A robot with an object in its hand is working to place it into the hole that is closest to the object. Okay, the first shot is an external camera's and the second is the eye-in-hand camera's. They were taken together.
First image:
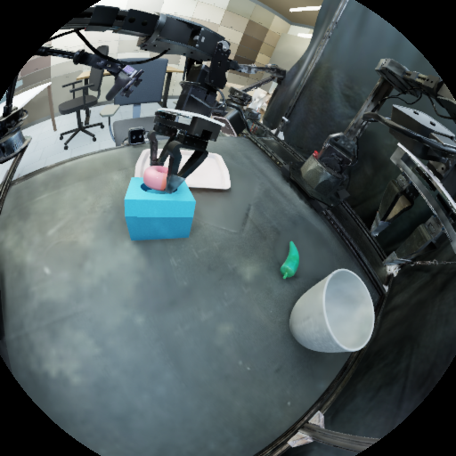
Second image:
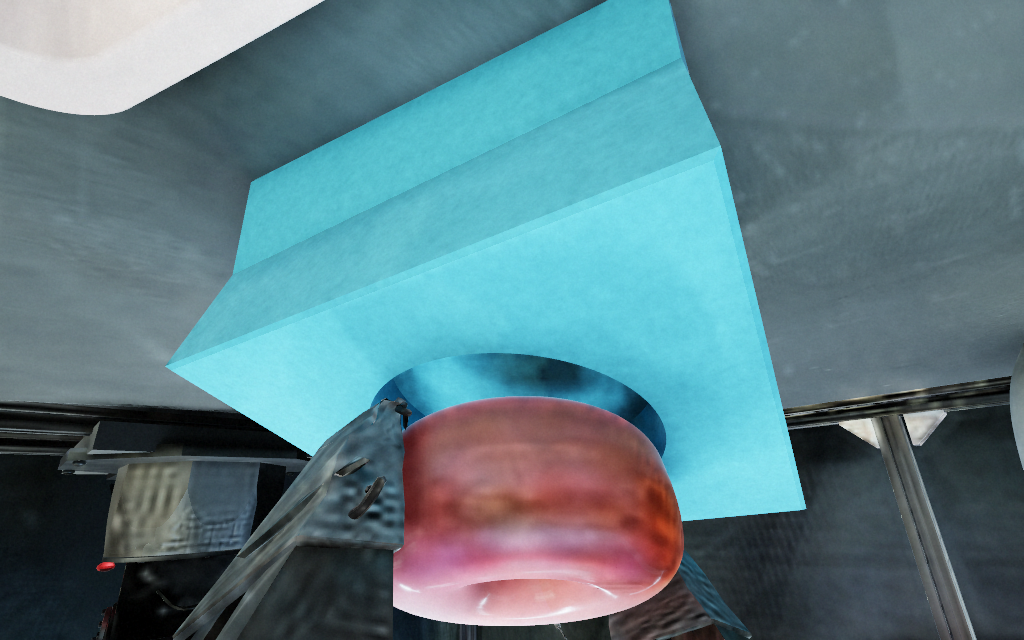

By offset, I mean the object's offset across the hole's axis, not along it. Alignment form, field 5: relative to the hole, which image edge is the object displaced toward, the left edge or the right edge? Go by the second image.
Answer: Right edge

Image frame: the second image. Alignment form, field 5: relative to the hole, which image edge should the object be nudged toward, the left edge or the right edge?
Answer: Left edge

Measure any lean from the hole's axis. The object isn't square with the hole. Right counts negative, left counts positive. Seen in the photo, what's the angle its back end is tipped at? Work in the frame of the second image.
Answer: -6°

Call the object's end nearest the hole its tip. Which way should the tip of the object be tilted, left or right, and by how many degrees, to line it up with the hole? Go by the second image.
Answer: Right, 6 degrees
